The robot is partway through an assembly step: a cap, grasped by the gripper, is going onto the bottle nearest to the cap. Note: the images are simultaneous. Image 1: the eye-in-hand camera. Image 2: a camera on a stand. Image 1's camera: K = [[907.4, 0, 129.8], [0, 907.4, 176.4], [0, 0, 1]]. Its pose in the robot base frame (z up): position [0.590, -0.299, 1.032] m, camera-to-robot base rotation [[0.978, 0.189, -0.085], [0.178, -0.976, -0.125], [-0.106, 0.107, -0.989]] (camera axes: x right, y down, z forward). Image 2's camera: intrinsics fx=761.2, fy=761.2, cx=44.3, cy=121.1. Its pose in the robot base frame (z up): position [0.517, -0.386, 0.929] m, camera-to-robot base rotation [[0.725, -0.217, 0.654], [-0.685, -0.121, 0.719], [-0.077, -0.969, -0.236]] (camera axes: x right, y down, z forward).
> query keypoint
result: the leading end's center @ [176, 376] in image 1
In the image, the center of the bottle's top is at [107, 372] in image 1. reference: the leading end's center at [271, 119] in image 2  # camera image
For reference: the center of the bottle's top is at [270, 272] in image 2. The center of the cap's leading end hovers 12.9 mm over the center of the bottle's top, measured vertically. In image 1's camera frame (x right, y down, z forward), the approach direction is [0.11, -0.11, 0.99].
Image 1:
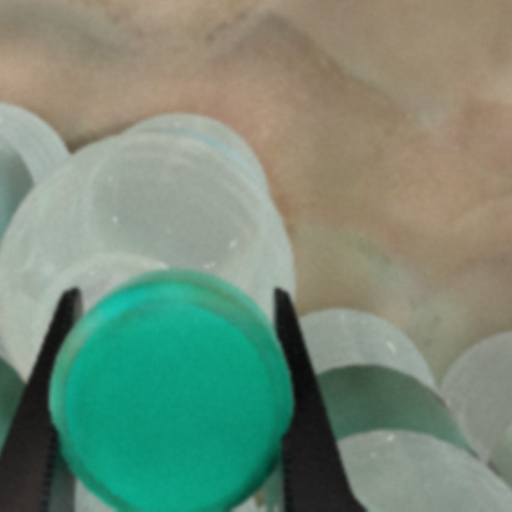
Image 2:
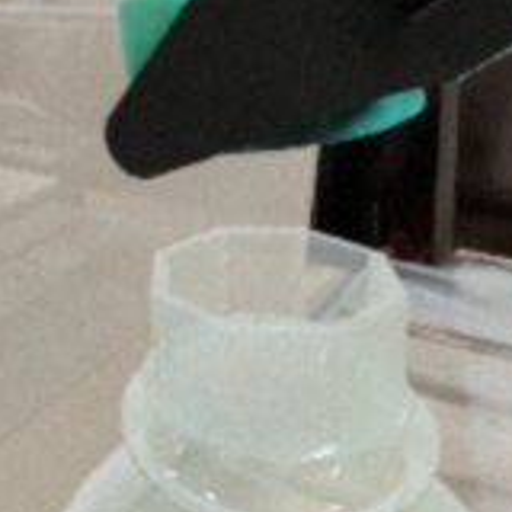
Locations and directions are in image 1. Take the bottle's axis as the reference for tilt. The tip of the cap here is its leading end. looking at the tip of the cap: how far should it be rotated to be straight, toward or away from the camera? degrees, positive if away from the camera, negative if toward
-6°
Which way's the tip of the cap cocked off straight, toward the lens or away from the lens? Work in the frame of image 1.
Away
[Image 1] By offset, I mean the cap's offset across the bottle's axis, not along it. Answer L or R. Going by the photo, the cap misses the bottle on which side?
R
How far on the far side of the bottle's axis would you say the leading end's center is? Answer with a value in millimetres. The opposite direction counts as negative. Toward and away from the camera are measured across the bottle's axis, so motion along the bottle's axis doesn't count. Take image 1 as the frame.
-7.0
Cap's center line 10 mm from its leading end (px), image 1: [172, 392]
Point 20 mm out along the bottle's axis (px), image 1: [88, 419]
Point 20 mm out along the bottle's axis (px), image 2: [268, 78]
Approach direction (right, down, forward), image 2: [0.08, 0.97, 0.24]
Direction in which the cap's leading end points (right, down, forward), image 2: [0.17, 0.97, 0.17]
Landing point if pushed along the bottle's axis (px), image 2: [272, 226]
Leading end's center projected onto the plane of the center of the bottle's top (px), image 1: [181, 349]
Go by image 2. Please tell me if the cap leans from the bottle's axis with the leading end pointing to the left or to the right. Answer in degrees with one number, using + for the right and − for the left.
+6
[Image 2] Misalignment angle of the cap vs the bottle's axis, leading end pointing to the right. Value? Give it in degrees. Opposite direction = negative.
+6
